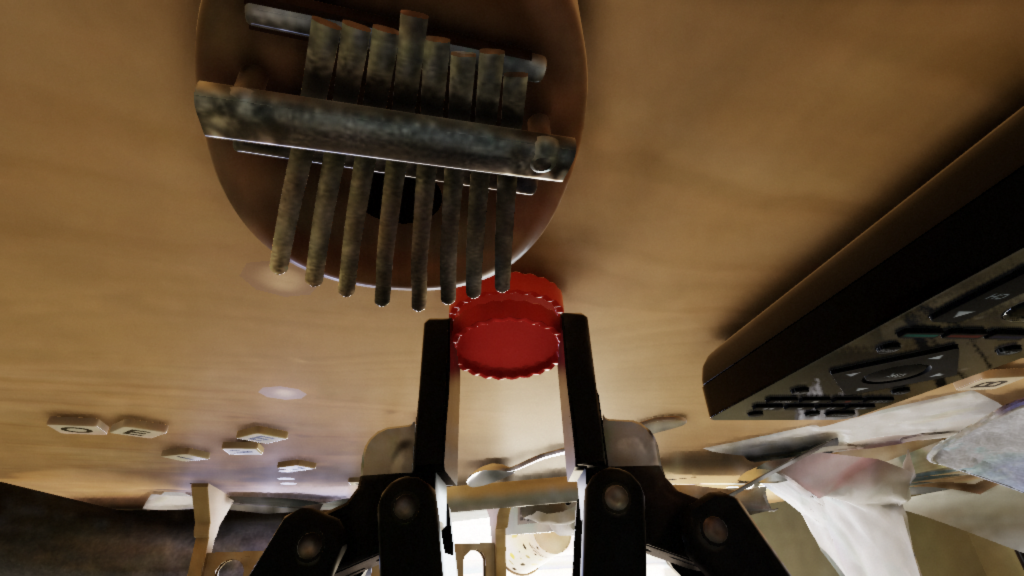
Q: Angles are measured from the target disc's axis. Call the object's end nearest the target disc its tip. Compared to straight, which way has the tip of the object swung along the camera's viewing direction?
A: Away from the camera
